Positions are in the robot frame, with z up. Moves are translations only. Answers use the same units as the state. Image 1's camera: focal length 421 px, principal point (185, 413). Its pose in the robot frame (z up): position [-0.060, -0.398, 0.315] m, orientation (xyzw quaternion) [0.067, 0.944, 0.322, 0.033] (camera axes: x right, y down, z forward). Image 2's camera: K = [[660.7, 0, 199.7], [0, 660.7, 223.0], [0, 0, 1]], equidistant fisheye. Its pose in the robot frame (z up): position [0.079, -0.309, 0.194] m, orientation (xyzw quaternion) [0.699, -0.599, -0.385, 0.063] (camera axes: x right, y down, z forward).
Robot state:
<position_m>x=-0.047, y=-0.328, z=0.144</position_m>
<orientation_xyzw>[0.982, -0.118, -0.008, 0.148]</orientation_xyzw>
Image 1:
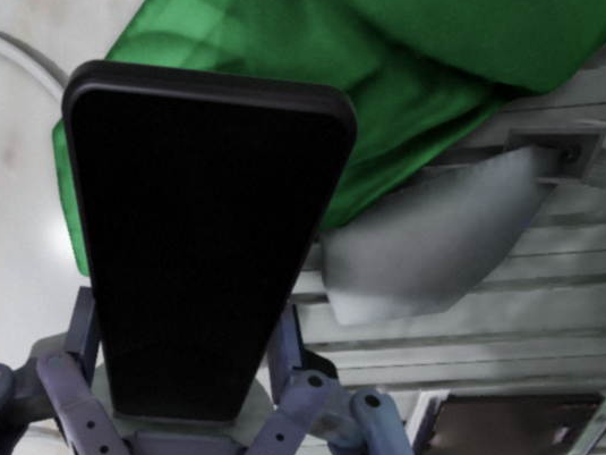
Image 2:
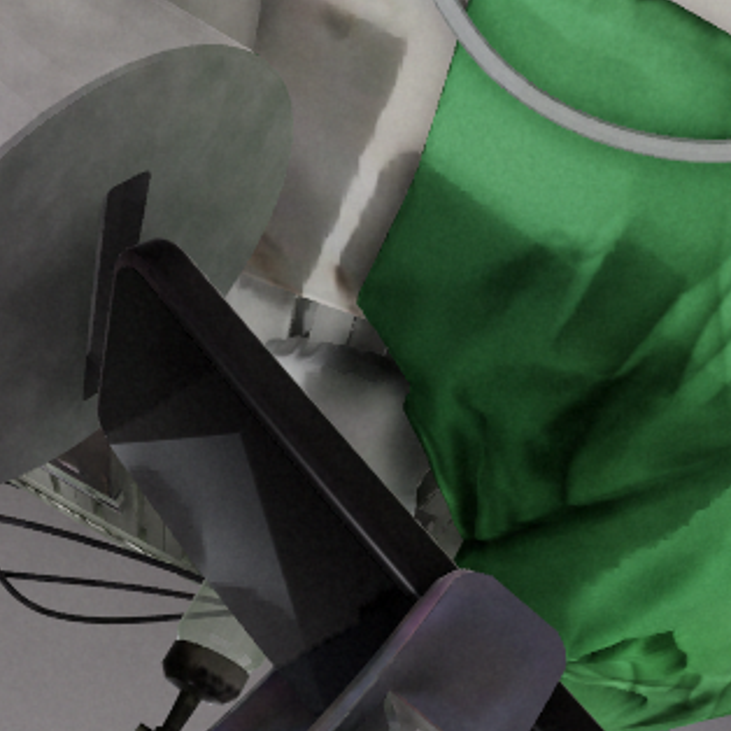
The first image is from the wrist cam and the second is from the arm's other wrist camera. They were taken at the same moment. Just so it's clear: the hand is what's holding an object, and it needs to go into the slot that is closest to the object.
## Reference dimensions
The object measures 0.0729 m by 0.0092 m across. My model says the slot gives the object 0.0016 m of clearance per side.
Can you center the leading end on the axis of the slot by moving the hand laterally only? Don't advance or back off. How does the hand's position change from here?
x=0.000, y=-0.001, z=-0.004
